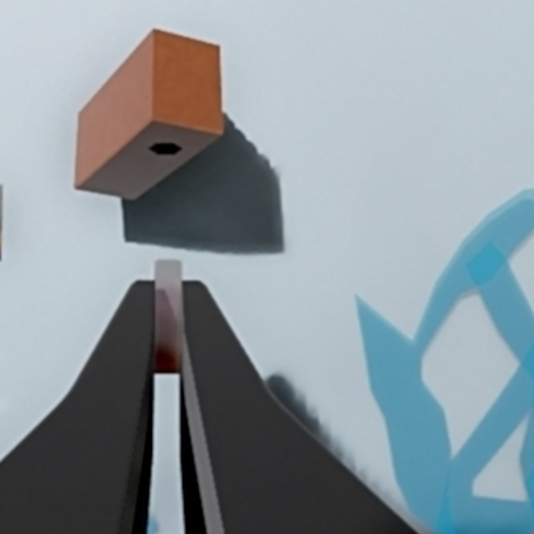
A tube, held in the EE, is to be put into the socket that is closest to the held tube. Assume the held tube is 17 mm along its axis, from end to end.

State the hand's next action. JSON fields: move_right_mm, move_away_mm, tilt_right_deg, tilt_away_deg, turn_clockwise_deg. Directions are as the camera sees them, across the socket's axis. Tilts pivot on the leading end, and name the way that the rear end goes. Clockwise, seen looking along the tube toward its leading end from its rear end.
{"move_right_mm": -0.5, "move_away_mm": 2.3, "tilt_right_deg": 0, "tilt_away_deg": -6, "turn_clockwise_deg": 0}
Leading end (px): (168, 261)
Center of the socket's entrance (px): (165, 148)
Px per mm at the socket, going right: 6.2
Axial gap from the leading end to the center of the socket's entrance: 19.3 mm
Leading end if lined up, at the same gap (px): (164, 265)
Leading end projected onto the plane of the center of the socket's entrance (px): (168, 143)
